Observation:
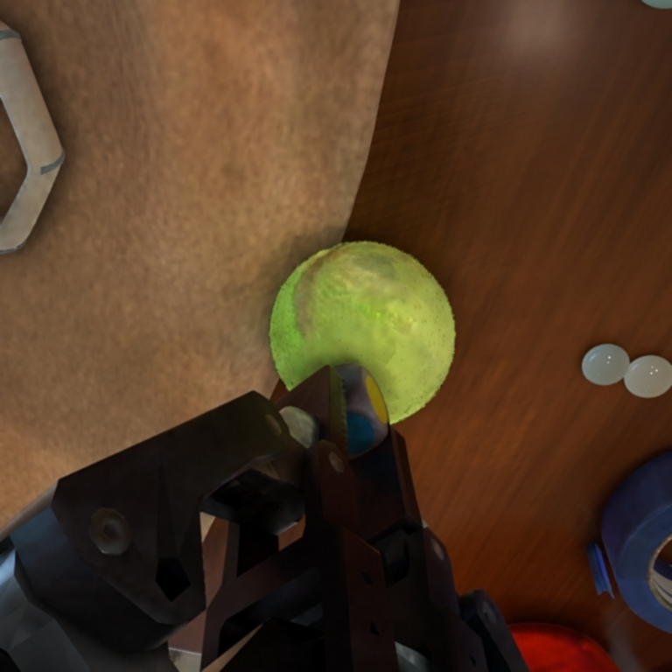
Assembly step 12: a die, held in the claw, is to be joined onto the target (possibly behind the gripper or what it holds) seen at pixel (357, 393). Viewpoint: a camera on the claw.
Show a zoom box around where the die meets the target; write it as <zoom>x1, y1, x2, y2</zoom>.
<zoom>300, 320, 440, 460</zoom>
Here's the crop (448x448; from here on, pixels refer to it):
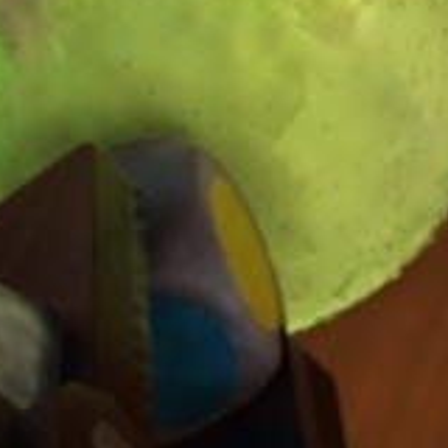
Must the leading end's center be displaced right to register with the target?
Yes
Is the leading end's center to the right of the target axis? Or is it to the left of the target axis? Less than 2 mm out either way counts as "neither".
Left
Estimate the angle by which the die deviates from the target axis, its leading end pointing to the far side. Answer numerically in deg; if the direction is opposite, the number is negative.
1
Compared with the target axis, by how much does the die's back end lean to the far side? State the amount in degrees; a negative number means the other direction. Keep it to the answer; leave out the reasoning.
-1
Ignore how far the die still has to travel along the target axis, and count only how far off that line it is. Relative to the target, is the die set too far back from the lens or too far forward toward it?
Too far forward toward the lens, 2.2 mm.
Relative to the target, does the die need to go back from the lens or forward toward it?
Back from the lens, 2.2 mm.
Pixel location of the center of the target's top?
x=182, y=235
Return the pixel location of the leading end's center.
x=152, y=222
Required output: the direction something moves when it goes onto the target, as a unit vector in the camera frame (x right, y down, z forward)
[0.06, -0.56, 0.83]
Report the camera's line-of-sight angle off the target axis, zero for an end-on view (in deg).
39°
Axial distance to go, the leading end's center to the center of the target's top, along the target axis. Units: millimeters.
1.1 mm
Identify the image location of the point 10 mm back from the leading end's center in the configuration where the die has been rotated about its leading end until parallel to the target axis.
x=147, y=291
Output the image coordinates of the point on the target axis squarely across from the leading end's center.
x=182, y=242
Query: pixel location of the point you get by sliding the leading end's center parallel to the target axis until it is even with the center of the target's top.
x=152, y=214
